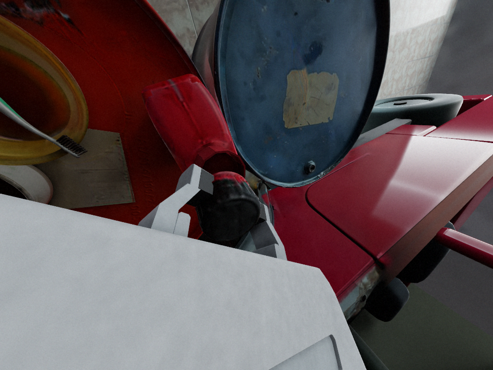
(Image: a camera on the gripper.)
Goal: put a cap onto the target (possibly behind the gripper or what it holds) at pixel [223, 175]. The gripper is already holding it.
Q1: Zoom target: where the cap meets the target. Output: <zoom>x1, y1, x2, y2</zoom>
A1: <zoom>150, 120, 290, 260</zoom>
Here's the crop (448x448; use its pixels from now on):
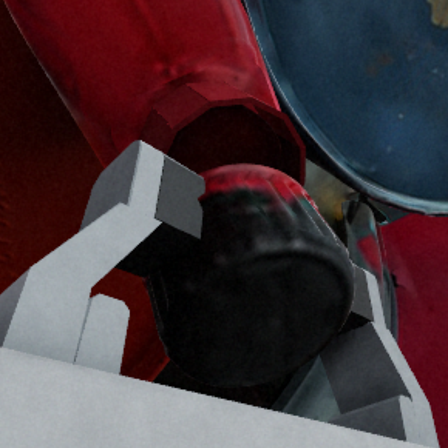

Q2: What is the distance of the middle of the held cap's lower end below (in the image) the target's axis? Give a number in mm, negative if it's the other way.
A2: 16.3

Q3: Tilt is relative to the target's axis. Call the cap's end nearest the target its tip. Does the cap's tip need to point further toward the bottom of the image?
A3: Yes

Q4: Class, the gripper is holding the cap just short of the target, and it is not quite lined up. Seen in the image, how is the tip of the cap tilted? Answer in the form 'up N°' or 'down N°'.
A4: up 5°

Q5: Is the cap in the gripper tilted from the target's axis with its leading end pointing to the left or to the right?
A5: Right

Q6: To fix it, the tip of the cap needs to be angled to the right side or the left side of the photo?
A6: It needs to be angled to the left side.

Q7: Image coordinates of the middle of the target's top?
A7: x=235, y=176

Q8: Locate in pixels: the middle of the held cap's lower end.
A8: x=234, y=246

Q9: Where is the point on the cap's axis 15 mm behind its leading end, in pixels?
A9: x=252, y=283

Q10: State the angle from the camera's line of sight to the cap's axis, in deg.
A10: 37

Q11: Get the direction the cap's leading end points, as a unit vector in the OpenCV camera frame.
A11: [-0.39, -0.48, 0.79]

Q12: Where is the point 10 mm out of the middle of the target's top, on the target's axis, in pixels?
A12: x=250, y=191

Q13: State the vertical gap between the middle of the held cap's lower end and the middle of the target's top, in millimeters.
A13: 4.6

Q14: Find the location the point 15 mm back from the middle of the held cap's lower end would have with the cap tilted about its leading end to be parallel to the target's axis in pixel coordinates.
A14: x=256, y=277

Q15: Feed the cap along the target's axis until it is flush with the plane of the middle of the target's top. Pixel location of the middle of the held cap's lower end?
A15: x=228, y=238
